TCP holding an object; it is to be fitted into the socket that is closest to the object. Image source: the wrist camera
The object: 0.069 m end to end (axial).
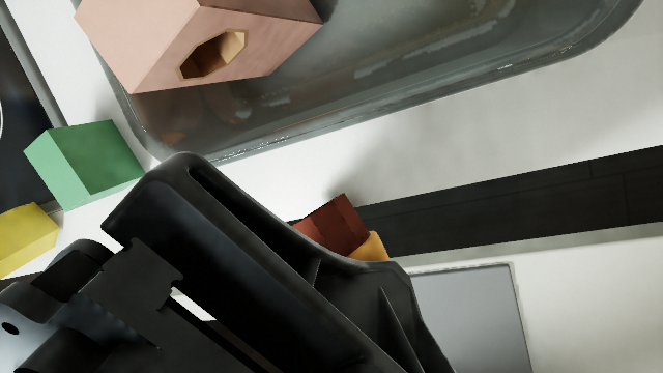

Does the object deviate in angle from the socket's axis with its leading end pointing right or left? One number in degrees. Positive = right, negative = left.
0.7
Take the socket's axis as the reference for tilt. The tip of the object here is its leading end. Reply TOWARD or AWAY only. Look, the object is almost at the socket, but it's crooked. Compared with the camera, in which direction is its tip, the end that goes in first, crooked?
AWAY
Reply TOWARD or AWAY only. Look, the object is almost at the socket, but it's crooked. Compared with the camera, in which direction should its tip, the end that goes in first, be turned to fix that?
TOWARD
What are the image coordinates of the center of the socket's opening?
[213, 56]
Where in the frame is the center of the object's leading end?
[314, 210]
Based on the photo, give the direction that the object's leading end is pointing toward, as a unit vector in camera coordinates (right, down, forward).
[-0.56, -0.83, 0.02]
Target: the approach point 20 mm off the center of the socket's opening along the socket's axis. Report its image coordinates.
[240, 95]
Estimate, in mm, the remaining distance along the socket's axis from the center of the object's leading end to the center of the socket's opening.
81.5 mm
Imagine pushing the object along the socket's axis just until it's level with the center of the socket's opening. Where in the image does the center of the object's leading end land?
[210, 58]
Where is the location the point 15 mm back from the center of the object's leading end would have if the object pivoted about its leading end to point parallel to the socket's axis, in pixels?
[332, 236]
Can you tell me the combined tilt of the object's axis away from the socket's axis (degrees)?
7.3
